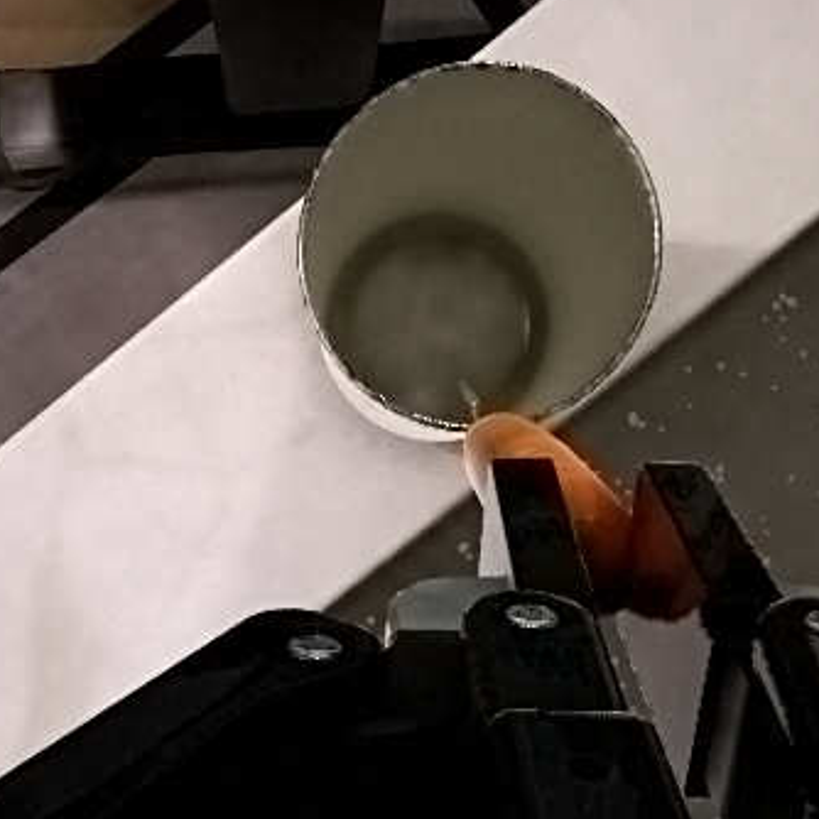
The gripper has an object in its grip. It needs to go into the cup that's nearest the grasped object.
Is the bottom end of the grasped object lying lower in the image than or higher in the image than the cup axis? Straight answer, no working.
lower
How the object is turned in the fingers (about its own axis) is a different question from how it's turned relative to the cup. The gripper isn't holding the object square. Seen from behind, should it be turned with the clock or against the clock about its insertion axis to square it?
It should be turned with the clock.
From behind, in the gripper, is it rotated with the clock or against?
against
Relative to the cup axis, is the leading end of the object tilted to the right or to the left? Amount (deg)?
1 deg left
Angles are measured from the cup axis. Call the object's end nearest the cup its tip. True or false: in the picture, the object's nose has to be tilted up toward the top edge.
False
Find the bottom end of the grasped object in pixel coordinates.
(477, 418)
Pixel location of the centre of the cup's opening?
(479, 248)
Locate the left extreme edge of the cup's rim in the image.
(305, 249)
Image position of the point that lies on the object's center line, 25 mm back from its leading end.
(496, 441)
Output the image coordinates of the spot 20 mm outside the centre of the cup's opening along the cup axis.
(493, 223)
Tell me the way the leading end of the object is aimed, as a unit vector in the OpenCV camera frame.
[0.02, -0.33, 0.94]
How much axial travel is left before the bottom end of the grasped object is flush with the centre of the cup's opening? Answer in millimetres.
Unclear when looking along the axis: roughly 0 to 9 mm. A side view would help.
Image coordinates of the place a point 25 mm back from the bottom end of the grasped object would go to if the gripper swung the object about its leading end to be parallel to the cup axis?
(494, 404)
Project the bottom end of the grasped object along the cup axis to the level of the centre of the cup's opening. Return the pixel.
(475, 419)
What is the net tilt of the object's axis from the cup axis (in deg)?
14
